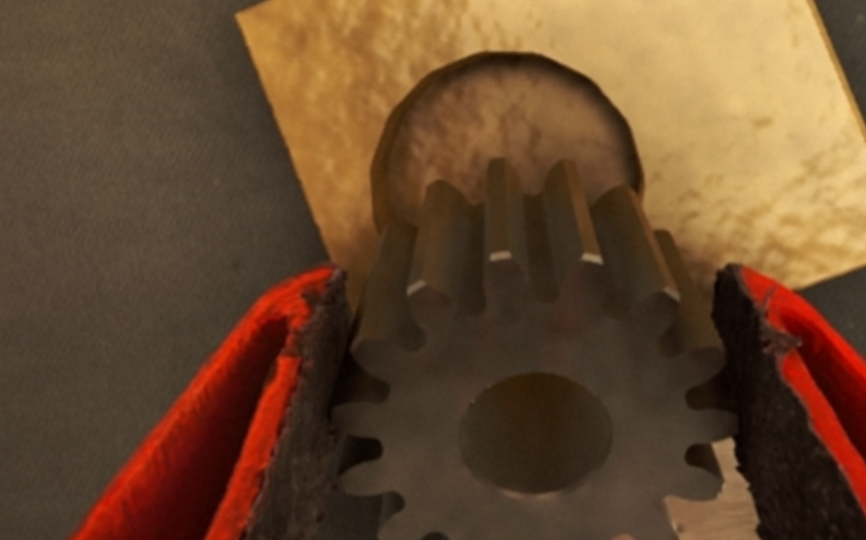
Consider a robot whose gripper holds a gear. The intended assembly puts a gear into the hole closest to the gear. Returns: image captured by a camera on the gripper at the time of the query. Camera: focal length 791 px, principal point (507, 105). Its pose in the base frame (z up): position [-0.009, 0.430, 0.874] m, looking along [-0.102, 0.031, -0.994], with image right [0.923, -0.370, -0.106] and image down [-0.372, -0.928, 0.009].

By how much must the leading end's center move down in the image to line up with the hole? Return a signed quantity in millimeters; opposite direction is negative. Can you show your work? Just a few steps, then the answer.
Leading end at (525, 303), hole at (504, 188)
Gap along the axis ≈ 20.4 mm
Pushed straight in, it lands at (536, 269)
Its miss has a component of 81.0 px down in the image
Scale that way ≈ 6.3 px/mm
Offset = 81.0 / 6.3 = 12.9 mm
=> -12.9

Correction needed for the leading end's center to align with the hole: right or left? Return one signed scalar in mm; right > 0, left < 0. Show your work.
Leading end at (525, 303), hole at (504, 188)
Gap along the axis ≈ 20.4 mm
Pushed straight in, it lands at (536, 269)
Its miss has a component of 31.5 px right
Scale that way ≈ 6.29 px/mm
Offset = 31.5 / 6.29 = 5.0 mm
=> -5.0

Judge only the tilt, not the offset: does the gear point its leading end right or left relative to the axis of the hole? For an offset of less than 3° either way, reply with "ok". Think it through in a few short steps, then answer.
Leading end at (525, 303)
20 mm back along its center line: (533, 403)
If it were straight, that would be at (509, 351)
The difference has a component of 22.3 px right
At about 9.25 px/mm, that's 22.3 / 9.25 = 2.4 mm
Its rear end leans asin(2.4 / 20) = 7° that way, so its leading end points left
=> left

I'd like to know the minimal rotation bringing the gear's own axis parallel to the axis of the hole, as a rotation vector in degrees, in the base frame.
[-19, 0, 0]

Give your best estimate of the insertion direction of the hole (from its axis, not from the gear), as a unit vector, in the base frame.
[0.00, 0.00, -1.00]

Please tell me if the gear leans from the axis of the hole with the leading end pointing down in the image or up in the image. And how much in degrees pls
17° up

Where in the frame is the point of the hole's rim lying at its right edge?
(645, 190)

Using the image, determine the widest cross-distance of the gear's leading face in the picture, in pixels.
320

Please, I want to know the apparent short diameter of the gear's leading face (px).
278

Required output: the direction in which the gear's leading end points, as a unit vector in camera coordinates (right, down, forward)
[-0.02, -0.30, 0.95]

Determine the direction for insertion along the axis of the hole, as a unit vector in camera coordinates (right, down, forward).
[0.11, -0.01, 0.99]
